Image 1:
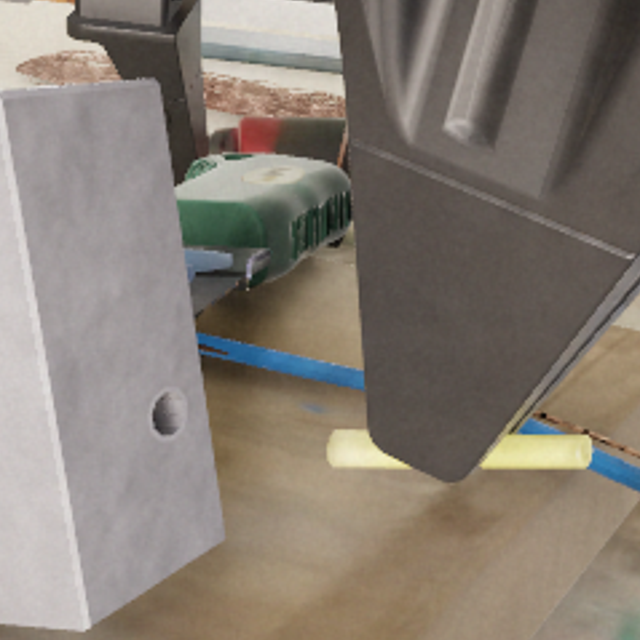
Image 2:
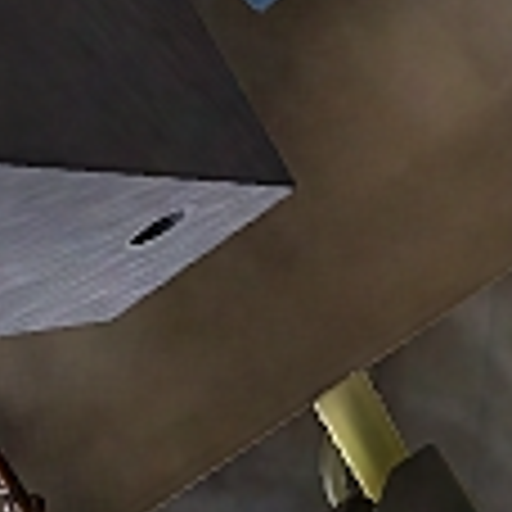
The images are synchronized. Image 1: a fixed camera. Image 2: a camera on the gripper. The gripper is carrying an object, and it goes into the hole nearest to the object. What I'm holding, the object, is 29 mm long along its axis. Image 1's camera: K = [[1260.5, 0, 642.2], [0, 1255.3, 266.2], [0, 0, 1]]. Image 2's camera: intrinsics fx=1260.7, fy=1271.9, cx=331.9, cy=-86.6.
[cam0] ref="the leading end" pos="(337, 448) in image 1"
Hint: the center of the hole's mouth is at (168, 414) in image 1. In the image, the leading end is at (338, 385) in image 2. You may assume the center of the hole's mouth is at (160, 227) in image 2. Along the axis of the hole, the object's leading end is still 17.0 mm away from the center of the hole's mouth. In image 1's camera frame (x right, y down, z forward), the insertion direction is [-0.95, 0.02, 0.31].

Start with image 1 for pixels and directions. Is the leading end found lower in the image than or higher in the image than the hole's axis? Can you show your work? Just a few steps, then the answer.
Leading end at (337, 448), hole at (168, 414)
Gap along the axis ≈ 17.0 mm
Pushed straight in, it lands at (203, 443)
Its miss has a component of 28.6 px down in the image
Scale that way ≈ 9.23 px/mm
Offset = 28.6 / 9.23 = 3.1 mm
So: lower

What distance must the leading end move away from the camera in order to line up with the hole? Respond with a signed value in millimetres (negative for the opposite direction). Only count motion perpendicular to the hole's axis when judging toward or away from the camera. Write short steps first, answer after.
Image 1: leading end at (337, 448), hole at (168, 414)
Image 2: leading end at (338, 385), hole at (160, 227)
Let g be the gap along the axis, d the offset away from image 1's camera, and s the offset downward in image 1
s ≈ 3.1 mm
In image 1 it looks 17.1 mm out along the axis: 0.78 g + 0.62 d - 0.01 s = 17.1
In image 2 it looks 6.3 mm across the axis (right is positive): 1.0 d + 0.05 s = 6.3
Solving: g = 17.1 mm, d = 6.1 mm
So: -6.1
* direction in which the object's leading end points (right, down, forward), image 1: [-0.95, 0.03, 0.31]
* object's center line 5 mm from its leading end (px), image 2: (371, 446)
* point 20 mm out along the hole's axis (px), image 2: (285, 466)
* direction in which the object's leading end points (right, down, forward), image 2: [-0.51, -0.77, 0.38]
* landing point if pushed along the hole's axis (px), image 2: (232, 194)

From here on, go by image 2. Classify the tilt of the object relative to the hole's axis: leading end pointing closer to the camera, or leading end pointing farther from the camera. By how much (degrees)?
farther, 1 degree
